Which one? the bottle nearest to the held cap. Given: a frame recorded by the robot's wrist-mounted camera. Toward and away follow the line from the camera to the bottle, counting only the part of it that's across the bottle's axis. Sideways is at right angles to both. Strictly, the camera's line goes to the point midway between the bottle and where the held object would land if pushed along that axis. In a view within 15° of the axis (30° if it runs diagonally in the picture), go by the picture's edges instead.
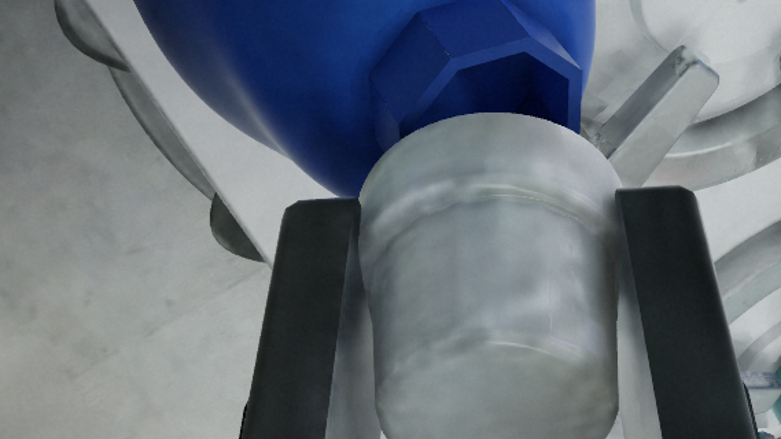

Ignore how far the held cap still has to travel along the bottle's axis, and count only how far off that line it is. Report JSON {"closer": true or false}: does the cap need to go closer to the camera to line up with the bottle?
{"closer": true}
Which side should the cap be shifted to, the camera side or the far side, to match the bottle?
The camera side, 3.0 mm.
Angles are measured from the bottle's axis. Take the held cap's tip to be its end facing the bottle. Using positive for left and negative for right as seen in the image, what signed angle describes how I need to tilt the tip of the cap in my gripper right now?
20°
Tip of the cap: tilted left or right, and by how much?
Right by 20°
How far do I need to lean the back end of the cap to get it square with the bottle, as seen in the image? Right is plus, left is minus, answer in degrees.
20°
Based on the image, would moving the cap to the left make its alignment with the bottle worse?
Yes
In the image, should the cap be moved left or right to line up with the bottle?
Right
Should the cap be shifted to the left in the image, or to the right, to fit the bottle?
It should be shifted to the right.
